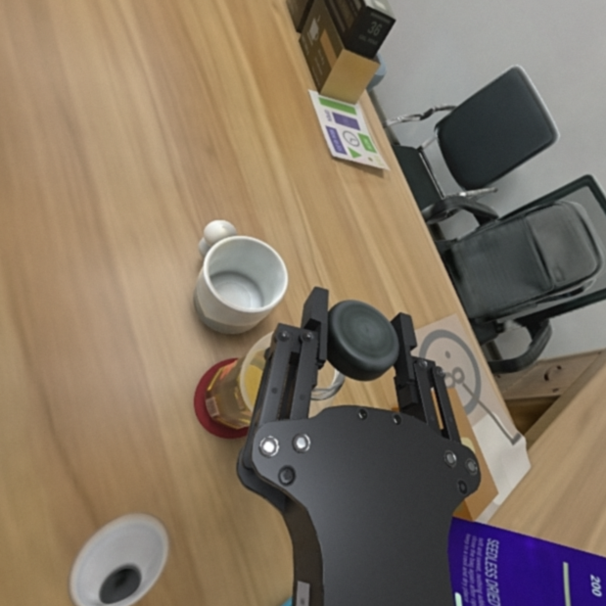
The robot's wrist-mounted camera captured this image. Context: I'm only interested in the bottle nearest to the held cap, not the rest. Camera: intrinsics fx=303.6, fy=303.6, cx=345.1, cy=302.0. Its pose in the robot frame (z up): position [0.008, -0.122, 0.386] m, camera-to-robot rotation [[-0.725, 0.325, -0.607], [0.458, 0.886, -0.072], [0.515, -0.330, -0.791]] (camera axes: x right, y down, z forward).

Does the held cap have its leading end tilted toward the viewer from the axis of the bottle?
Yes
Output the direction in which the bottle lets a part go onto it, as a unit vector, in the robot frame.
[0.00, 0.00, -1.00]
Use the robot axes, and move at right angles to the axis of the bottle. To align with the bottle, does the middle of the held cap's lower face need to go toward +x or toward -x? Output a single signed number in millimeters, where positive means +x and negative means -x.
-0.5
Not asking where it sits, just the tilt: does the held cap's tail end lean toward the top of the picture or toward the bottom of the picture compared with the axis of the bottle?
Up
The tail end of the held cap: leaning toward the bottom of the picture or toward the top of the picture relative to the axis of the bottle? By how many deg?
17 degrees up
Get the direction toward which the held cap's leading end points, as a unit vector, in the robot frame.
[0.15, 0.27, -0.95]
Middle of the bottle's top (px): (324,361)
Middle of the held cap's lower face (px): (354,343)
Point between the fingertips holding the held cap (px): (358,313)
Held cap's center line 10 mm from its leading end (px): (364,333)
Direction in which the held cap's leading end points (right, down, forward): [-0.48, 0.60, 0.64]
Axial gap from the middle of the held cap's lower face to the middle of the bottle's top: 37.2 mm
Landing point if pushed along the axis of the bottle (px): (321,357)
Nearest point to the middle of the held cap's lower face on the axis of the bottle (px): (357,348)
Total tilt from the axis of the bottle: 18 degrees
